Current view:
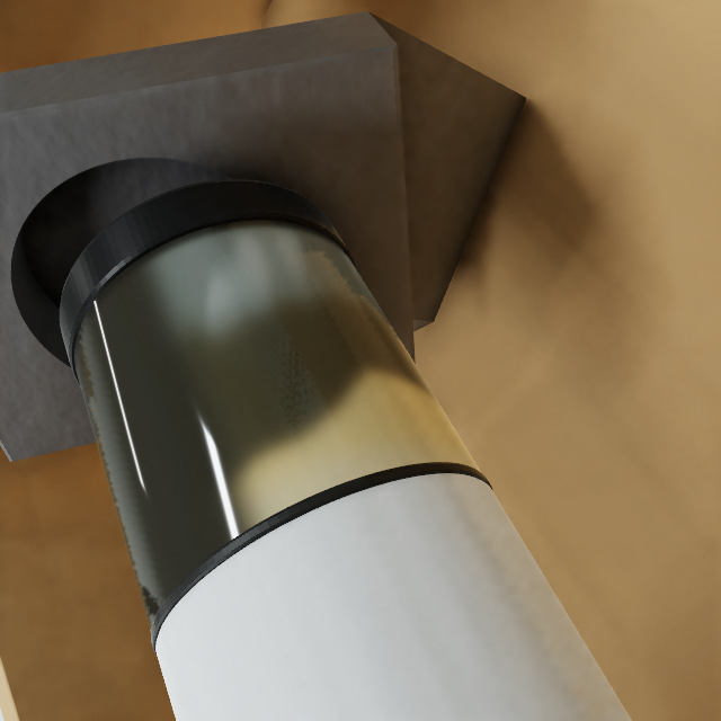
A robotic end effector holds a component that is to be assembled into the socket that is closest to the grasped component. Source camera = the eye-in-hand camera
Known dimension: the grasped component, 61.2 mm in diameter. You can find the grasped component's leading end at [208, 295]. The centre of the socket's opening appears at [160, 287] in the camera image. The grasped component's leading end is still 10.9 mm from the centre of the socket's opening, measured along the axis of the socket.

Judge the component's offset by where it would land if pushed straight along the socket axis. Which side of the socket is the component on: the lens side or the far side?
the lens side

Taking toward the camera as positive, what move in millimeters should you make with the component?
-4 mm
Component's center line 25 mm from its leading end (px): [247, 382]
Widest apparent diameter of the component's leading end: 291 px
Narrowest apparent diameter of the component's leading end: 198 px
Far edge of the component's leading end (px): [207, 383]
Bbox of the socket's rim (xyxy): [12, 157, 295, 390]

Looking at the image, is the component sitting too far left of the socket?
No

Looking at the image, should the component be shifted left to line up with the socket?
Yes

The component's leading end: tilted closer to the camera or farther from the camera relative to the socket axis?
Closer
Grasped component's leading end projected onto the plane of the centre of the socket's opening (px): [205, 268]

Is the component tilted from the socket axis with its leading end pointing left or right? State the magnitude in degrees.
13° left

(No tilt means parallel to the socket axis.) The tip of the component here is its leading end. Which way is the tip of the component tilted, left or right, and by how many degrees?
Left, 13 degrees
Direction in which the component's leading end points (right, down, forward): [-0.42, -0.73, 0.54]
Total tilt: 17°
